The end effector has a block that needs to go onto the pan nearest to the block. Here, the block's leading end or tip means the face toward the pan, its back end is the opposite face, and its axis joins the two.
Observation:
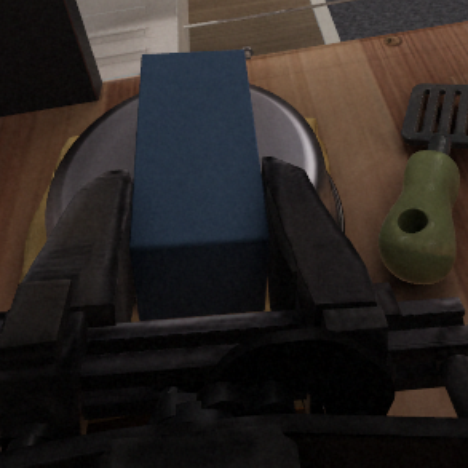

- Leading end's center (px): (198, 205)
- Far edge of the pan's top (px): (161, 82)
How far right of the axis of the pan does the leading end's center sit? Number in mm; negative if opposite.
2
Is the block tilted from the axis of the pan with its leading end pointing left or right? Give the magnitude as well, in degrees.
8° left
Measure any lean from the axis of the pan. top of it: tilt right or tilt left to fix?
left
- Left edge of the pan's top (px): (48, 208)
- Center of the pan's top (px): (183, 166)
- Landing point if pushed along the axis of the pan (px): (205, 232)
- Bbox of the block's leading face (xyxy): [138, 118, 265, 323]
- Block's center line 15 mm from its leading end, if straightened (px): (189, 168)
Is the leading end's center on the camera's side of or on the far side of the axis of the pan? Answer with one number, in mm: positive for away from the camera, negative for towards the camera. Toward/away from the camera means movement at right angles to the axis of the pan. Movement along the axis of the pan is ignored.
-26
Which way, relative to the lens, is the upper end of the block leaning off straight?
Toward the lens
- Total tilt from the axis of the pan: 9°
